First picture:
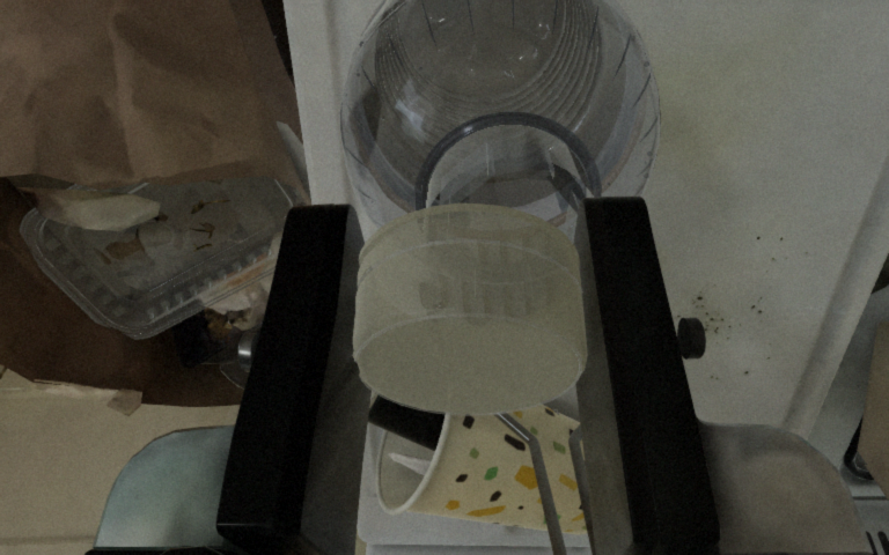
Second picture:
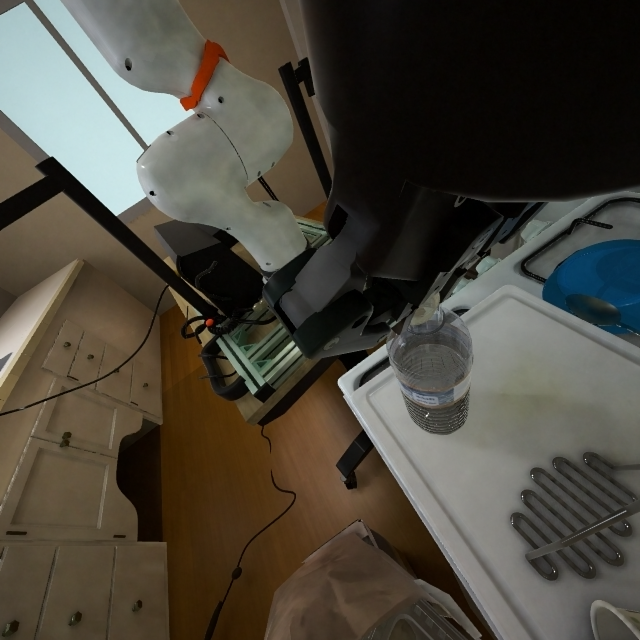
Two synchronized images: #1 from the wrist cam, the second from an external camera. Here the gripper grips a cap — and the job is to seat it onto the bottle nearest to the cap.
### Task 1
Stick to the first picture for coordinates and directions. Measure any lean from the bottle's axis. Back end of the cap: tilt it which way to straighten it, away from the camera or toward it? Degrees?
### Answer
Toward the camera, 23°

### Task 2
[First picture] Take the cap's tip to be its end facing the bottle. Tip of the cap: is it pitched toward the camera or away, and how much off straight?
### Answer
Toward, 23°

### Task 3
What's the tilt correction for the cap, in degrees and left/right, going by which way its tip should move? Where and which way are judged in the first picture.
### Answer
3° left

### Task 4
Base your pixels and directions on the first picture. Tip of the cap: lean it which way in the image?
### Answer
Left
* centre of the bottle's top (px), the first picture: [511, 238]
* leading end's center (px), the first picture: [468, 276]
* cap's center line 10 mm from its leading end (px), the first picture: [467, 347]
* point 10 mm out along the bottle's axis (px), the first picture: [517, 277]
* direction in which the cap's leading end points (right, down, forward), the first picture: [0.03, -0.82, 0.57]
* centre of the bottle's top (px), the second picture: [421, 308]
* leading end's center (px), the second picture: [412, 304]
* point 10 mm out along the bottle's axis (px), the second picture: [420, 298]
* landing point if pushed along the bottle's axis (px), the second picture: [414, 313]
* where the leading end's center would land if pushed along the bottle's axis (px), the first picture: [467, 239]

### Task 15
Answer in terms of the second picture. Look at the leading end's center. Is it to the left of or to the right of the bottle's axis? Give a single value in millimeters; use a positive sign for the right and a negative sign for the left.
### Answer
-4.9

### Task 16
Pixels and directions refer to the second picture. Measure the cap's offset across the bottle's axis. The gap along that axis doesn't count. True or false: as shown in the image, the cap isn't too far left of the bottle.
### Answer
False
